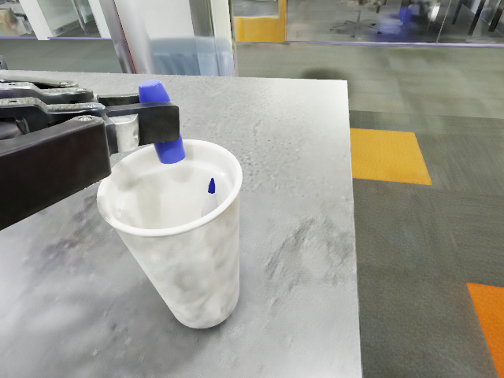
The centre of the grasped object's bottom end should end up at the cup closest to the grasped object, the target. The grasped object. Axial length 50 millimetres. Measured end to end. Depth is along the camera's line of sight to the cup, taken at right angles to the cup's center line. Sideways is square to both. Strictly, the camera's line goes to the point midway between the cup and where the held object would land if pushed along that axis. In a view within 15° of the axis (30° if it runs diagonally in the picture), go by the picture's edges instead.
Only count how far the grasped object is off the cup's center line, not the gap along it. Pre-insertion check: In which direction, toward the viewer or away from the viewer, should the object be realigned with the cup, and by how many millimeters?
Toward the viewer, 17 mm
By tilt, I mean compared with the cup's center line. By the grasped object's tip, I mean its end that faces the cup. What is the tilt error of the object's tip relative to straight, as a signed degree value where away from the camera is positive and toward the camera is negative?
-4°
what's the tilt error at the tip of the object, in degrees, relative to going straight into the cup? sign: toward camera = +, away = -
+4°
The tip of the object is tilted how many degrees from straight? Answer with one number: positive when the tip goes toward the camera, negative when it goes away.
+4°
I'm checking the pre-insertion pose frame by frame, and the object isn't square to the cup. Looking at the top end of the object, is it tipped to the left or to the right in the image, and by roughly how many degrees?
To the left, about 2°
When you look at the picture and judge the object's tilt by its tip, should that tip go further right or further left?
The tip should go further left.
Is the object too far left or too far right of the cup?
right
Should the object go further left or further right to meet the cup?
left
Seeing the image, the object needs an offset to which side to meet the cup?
The left
